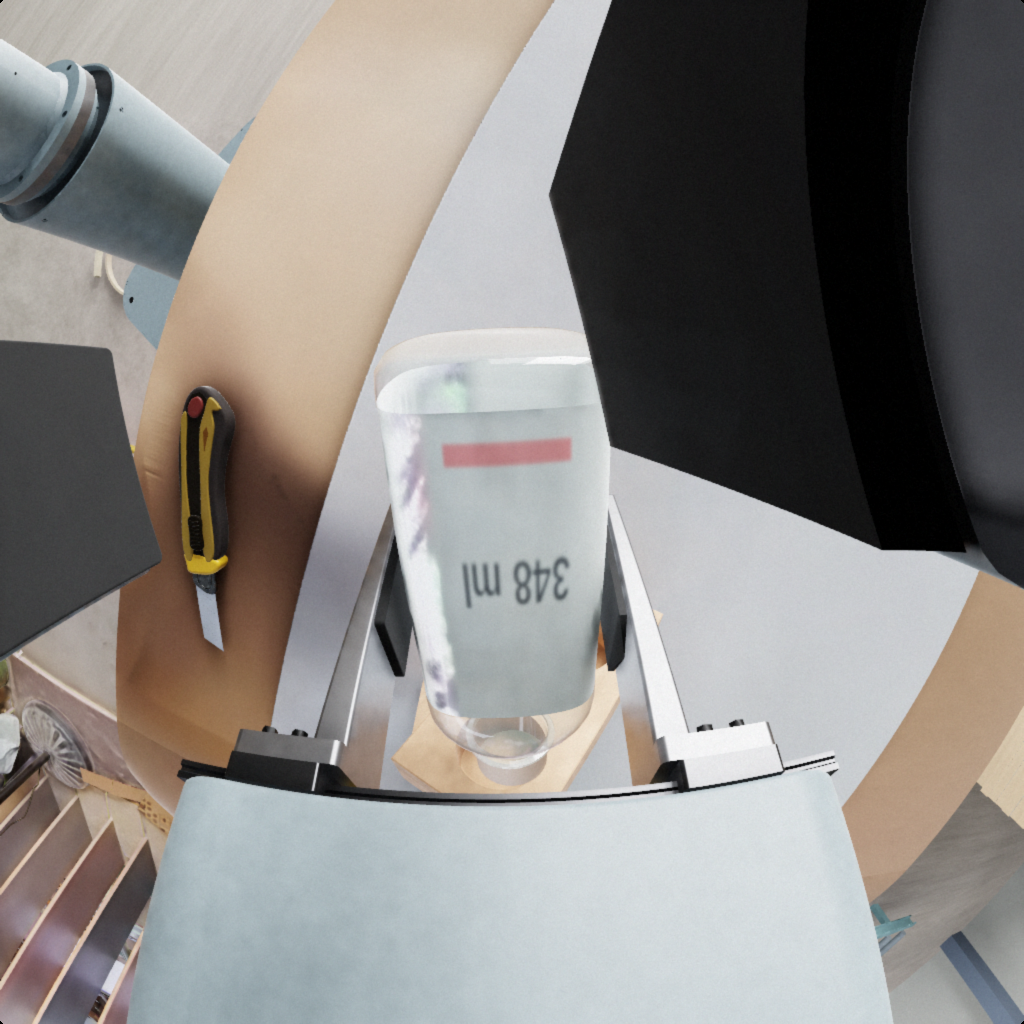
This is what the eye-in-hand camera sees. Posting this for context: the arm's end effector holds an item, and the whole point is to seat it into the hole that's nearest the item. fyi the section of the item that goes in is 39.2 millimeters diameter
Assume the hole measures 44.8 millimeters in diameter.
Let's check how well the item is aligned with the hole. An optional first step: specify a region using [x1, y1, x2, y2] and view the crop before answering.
[350, 550, 710, 910]
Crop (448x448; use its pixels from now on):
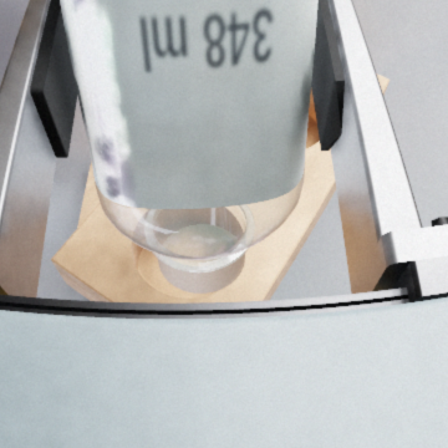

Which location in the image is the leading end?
(201, 257)

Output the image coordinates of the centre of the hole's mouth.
(188, 245)

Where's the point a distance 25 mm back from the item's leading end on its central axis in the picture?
(199, 218)

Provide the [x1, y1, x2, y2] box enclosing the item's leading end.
[158, 224, 244, 293]

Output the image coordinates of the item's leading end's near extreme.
(203, 293)

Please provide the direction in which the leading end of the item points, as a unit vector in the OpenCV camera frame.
[0.03, 0.88, 0.47]

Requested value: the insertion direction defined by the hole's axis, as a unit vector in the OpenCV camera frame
[0.01, 0.74, 0.67]

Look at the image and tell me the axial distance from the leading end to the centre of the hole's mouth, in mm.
5.7

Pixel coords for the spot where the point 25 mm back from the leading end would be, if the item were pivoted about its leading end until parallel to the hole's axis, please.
(201, 233)

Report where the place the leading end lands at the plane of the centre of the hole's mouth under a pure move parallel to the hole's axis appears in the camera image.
(201, 262)

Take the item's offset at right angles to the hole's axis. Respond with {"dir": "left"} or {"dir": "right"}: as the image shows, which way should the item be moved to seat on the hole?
{"dir": "left"}

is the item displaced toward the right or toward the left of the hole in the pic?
toward the right

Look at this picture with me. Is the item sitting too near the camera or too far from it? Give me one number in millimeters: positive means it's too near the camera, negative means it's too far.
+7.7 mm

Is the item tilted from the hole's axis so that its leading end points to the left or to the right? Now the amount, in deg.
1 deg right

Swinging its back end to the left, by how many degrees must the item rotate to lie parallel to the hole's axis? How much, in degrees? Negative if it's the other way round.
-1

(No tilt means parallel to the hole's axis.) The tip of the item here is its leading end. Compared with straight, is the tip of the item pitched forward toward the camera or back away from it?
The tip is pitched forward toward the camera.
